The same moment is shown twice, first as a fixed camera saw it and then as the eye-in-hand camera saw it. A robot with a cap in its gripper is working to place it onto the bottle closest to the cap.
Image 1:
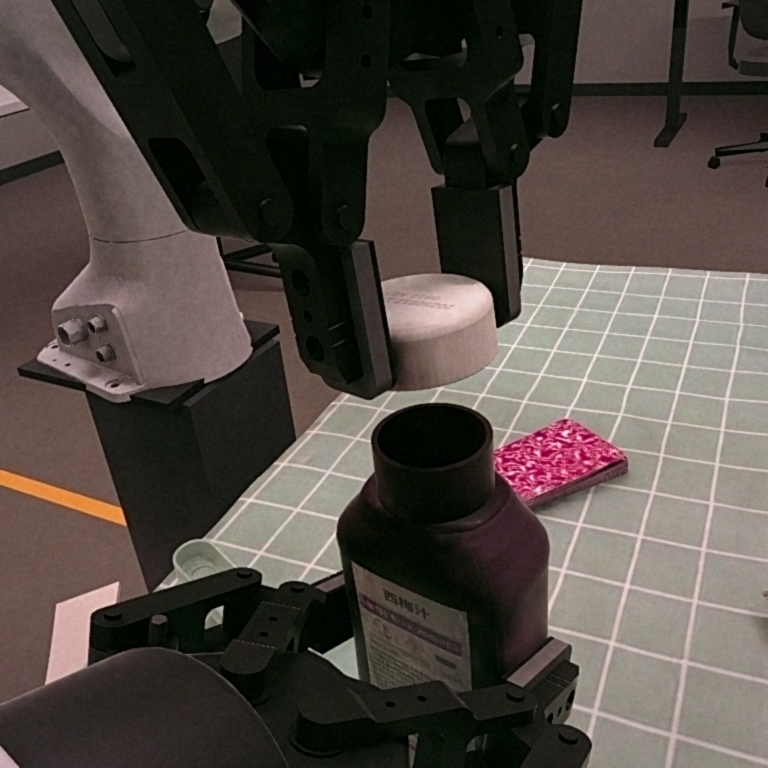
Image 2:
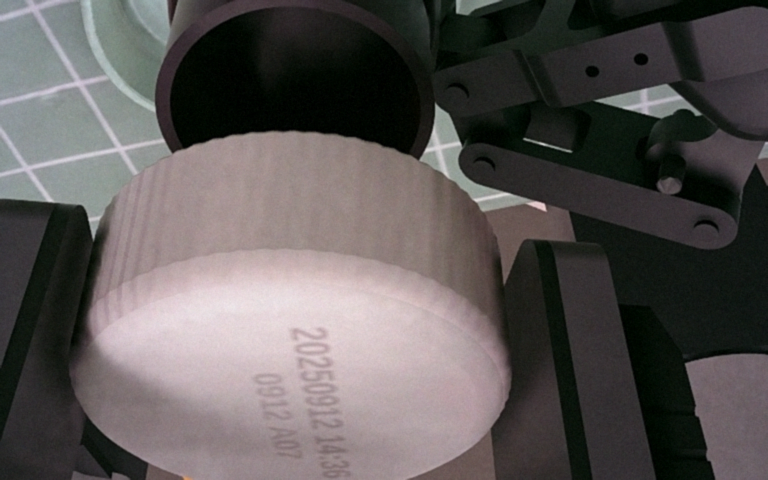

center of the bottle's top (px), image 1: (431, 434)
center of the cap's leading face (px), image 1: (420, 355)
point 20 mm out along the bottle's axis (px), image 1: (426, 372)
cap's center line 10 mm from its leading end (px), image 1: (414, 321)
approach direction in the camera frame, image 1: [0.09, 0.87, 0.49]
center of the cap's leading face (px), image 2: (300, 273)
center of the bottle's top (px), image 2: (296, 118)
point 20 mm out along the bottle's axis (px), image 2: (287, 231)
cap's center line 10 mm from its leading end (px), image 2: (296, 355)
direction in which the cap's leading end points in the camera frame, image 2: [-0.02, -0.77, 0.63]
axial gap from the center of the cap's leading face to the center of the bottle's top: 26 mm
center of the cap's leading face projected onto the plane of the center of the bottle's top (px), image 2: (310, 120)
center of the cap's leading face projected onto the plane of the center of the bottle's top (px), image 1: (426, 436)
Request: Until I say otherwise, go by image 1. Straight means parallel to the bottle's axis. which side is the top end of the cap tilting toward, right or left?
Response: left
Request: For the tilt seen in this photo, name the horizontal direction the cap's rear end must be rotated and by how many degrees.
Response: Right, 4°
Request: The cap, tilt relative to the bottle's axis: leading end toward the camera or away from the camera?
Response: toward
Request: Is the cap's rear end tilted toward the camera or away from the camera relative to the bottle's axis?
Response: away
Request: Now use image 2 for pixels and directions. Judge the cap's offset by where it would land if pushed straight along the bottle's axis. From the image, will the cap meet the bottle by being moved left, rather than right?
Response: Yes
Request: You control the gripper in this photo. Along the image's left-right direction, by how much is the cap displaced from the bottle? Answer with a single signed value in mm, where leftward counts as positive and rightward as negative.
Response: -2 mm
